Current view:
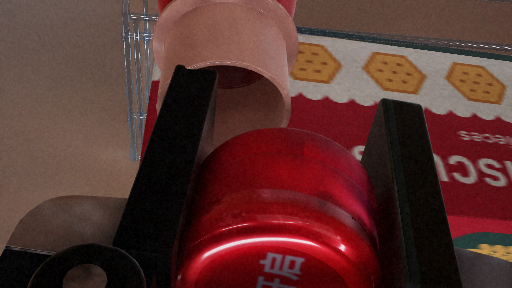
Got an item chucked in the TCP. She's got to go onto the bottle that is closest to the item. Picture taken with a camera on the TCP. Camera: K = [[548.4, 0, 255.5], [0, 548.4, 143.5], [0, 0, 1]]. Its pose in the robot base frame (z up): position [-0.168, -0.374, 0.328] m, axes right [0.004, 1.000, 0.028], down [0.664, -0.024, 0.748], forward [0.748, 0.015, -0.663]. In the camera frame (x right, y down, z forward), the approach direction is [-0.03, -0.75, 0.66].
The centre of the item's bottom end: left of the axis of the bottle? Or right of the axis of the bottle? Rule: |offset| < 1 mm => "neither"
Right
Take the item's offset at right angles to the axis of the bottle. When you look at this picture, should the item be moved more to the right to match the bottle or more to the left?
left
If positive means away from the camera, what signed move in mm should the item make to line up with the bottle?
-0.8 mm
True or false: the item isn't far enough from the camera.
False
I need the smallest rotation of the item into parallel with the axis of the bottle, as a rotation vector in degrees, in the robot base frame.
[-8, 13, 0]
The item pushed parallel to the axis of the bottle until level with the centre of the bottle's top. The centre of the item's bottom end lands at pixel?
(276, 115)
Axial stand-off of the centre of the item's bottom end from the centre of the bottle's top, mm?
18.5 mm
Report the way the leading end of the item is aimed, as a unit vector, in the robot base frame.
[0.22, 0.14, -0.97]
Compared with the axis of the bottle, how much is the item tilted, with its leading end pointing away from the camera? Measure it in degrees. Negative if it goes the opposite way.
13
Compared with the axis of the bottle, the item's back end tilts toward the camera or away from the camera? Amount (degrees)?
Toward, 13°
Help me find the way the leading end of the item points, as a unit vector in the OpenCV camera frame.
[0.11, -0.58, 0.81]
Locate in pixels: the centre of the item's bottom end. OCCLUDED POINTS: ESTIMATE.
(283, 201)
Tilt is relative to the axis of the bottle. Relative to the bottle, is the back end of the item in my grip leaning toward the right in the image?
No
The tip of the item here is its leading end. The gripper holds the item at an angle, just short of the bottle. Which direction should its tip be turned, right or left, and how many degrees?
Left, 8 degrees
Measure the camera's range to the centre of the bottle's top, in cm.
9.7 cm
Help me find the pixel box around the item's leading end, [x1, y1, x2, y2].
[193, 125, 376, 264]
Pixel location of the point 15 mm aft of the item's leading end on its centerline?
(275, 275)
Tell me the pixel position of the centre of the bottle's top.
(224, 113)
